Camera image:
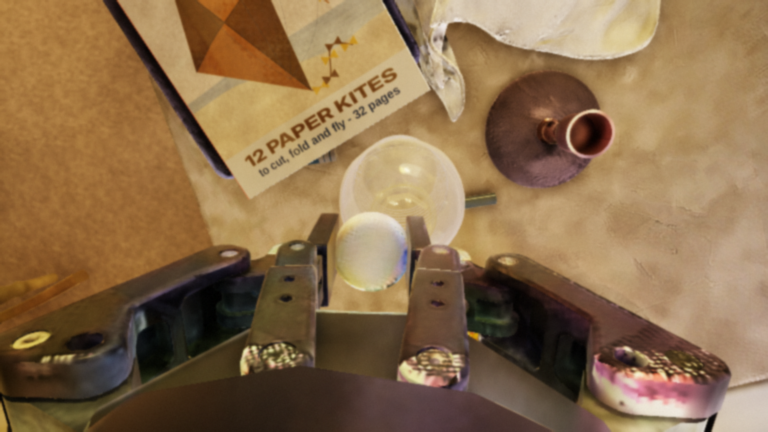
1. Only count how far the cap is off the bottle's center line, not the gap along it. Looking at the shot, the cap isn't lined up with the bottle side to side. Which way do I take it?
Right

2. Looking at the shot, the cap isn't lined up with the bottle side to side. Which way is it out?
Left

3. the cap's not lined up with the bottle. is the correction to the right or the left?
to the right

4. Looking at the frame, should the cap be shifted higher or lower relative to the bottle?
Higher

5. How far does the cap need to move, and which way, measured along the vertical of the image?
7.4 mm toward the top

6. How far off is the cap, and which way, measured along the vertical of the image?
7.4 mm toward the bottom
